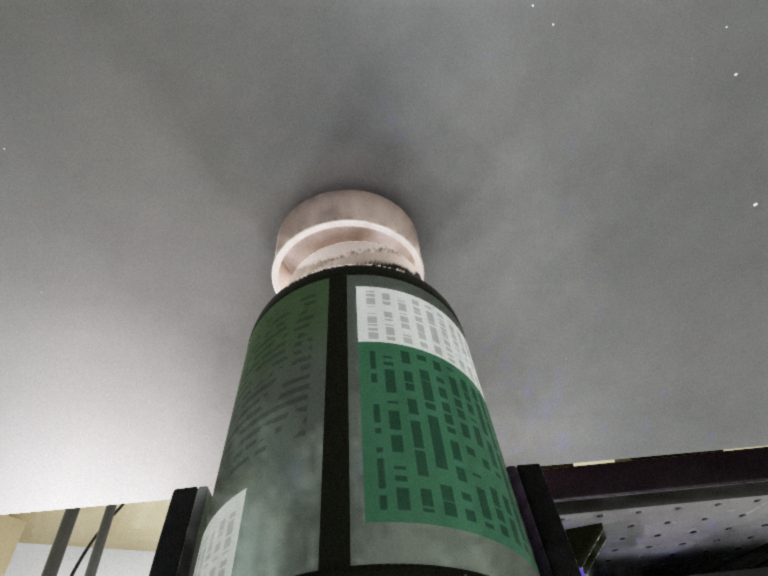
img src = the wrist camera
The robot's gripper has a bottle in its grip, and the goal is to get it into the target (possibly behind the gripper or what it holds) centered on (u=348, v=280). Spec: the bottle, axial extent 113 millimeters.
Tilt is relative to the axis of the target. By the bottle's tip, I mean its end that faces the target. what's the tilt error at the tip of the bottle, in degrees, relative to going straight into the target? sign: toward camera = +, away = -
-11.7°
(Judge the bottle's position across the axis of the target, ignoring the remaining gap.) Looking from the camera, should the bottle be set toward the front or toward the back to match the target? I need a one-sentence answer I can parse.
It should be set toward the front.
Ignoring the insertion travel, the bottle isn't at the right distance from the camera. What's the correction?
Bring it closer to the camera.
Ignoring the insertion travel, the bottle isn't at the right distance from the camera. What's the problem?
It's too far from the camera.
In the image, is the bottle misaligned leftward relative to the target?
No
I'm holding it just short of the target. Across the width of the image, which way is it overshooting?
To the right.
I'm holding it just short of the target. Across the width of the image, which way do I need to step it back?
To the left.
